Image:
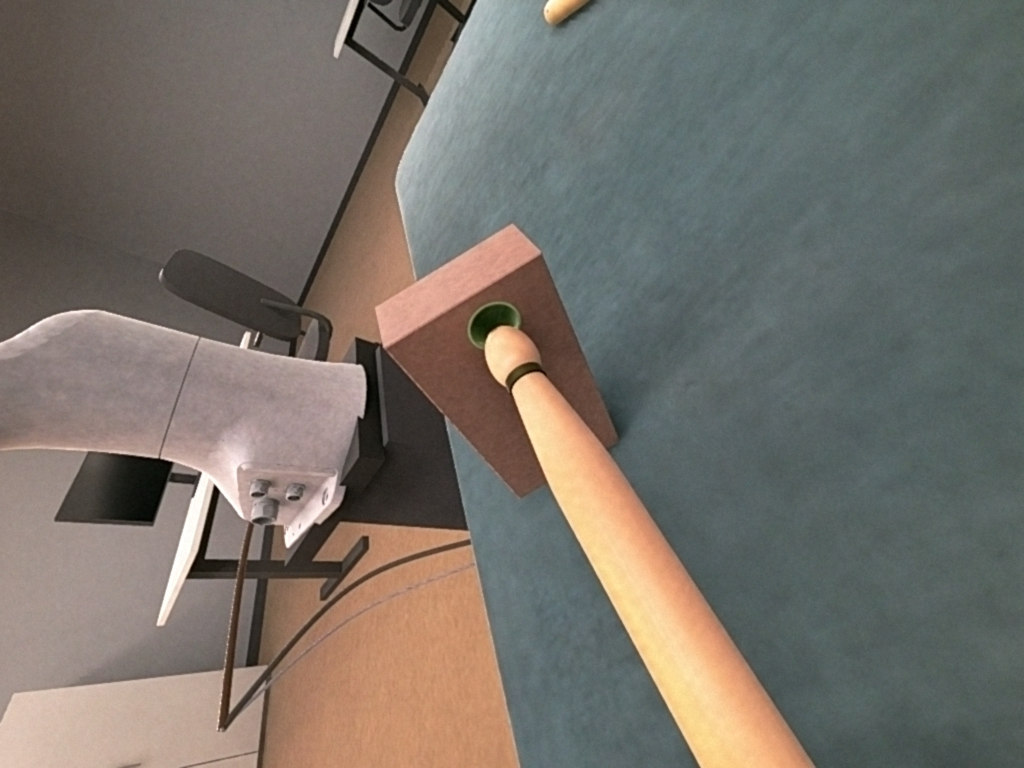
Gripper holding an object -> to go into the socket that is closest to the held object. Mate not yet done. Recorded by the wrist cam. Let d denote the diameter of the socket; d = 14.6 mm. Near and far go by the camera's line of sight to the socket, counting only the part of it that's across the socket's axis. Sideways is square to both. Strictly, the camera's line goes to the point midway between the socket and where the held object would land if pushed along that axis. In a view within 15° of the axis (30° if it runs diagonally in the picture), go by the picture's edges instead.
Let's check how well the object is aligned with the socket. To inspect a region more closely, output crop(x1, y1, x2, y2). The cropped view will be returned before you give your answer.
crop(420, 270, 610, 460)
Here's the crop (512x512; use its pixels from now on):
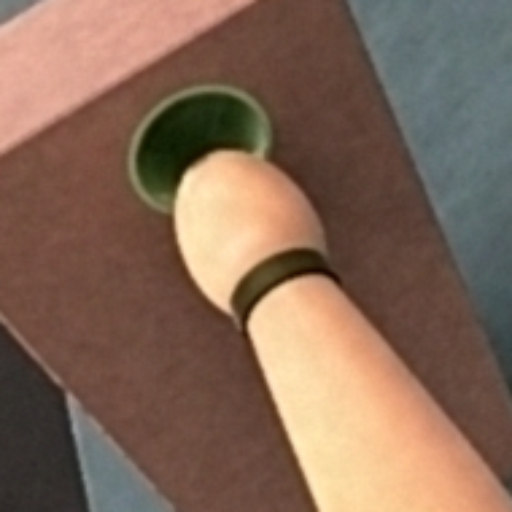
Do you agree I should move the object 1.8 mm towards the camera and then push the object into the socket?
Not yet. Tilt the object's rear end 12.7 deg towards the camera, pivoting on its leading end. Then make that move, and guide it straight in.
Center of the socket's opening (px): (201, 153)
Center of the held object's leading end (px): (208, 168)
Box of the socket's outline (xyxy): [135, 91, 265, 210]
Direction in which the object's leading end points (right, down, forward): [-0.41, -0.72, 0.55]
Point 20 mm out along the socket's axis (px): (266, 260)
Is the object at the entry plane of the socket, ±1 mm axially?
Yes
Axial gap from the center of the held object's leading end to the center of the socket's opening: 0.6 mm
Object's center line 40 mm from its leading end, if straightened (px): (359, 419)
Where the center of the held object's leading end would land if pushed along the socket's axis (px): (207, 165)
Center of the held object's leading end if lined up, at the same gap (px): (203, 156)
